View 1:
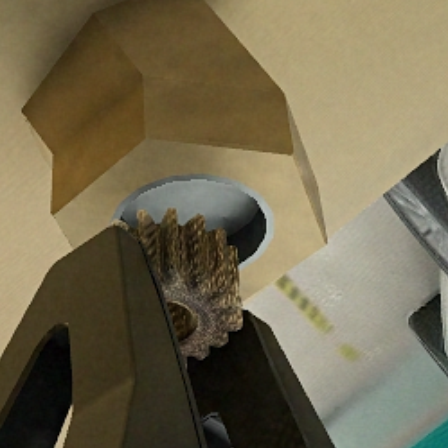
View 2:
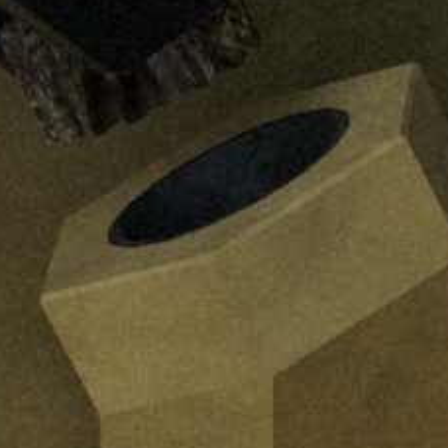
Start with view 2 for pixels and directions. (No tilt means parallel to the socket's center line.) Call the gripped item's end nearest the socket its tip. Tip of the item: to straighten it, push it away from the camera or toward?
Away

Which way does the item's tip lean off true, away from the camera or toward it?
Toward

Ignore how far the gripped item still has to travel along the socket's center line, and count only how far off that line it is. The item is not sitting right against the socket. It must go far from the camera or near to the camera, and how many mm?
Near to the camera, by 5.2 mm.

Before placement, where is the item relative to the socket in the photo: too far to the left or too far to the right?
It's too far to the left.

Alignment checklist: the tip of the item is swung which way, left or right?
left

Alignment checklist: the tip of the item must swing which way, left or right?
right

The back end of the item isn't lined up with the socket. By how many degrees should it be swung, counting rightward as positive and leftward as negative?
-2°
